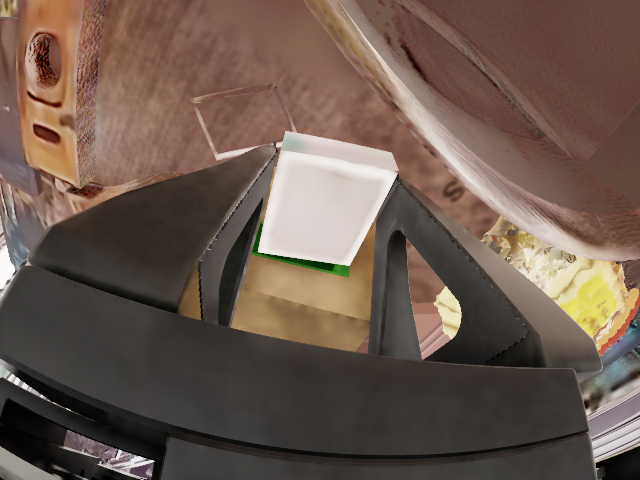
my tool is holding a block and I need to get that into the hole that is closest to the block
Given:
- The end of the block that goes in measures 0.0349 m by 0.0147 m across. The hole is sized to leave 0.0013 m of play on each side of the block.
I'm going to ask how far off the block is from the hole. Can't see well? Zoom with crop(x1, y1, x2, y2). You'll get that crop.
crop(200, 110, 400, 310)
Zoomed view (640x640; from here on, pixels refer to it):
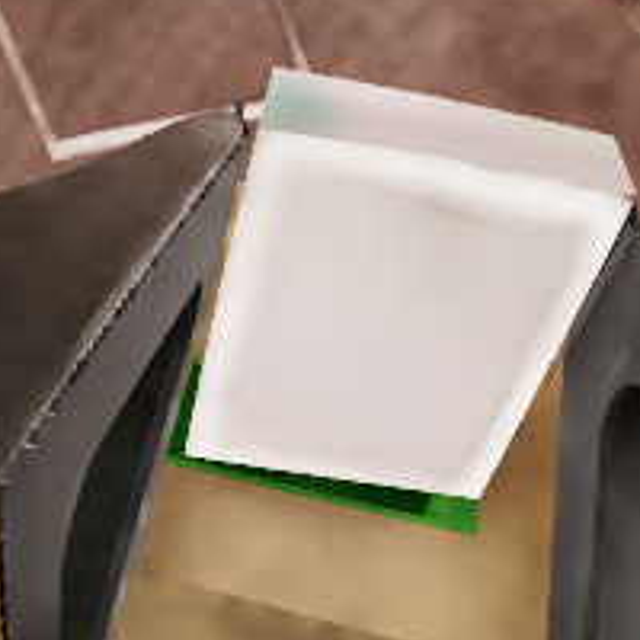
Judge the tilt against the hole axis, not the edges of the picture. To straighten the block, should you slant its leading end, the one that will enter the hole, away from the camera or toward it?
toward
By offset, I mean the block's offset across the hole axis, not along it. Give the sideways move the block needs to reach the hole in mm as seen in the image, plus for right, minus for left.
-3 mm
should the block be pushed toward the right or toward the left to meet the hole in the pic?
toward the left
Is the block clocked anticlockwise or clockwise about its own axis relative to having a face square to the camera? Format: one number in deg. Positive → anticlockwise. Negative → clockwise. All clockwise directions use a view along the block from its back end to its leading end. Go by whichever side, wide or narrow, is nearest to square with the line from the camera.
11.7
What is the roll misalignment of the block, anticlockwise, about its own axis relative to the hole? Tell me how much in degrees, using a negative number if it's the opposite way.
6.3
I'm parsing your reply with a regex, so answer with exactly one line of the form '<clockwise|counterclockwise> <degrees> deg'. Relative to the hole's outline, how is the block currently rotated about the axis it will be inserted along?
counterclockwise 6.3 deg
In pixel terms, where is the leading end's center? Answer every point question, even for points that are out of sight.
(336, 440)
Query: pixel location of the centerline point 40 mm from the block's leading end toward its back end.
(439, 158)
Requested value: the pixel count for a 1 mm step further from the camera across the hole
5.6
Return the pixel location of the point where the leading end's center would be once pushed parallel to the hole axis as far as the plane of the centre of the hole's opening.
(332, 452)
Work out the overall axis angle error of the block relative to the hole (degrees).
3.1°
